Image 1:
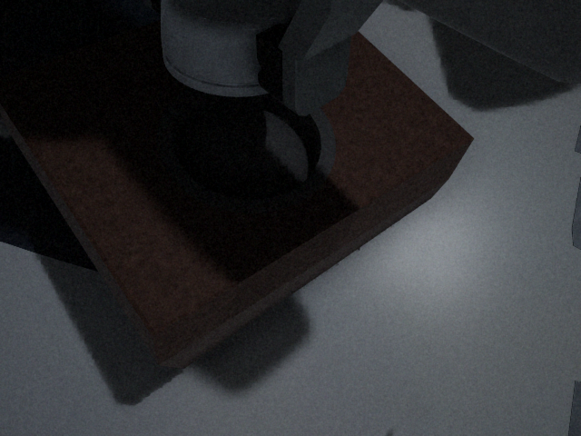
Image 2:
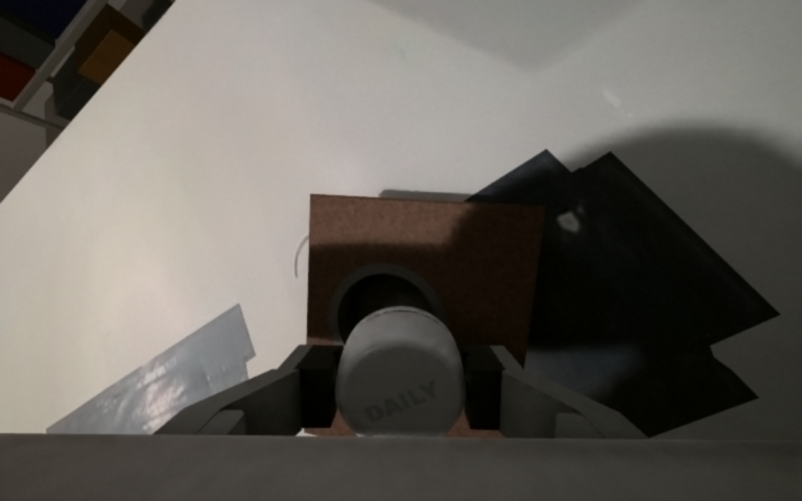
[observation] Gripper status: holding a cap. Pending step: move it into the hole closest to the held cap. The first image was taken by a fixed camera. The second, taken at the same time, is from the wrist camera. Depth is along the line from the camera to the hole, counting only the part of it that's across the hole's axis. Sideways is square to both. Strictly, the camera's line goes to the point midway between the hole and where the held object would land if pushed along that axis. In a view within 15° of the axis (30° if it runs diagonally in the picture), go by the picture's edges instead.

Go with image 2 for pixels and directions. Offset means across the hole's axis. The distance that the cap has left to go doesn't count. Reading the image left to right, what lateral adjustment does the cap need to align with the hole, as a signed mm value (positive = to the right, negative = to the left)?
-11.9 mm
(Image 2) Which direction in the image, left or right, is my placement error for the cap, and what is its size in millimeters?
Right, 11.9 mm
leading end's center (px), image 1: (235, 57)
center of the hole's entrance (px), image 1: (248, 137)
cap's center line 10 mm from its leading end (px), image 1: (235, 24)
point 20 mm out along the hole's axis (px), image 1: (252, 91)
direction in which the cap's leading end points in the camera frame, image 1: [-0.07, 0.69, 0.72]
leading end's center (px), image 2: (400, 358)
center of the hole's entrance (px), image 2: (384, 323)
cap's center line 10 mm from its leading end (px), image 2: (400, 377)
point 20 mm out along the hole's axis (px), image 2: (370, 344)
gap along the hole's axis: 21.8 mm
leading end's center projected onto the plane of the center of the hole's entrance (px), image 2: (410, 332)
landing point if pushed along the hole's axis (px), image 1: (232, 109)
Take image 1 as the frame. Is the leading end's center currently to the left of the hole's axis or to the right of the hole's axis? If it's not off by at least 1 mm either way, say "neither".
left
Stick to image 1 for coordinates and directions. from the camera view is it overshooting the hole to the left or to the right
to the left
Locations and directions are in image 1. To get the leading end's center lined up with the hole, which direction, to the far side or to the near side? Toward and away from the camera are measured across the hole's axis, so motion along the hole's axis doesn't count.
near side
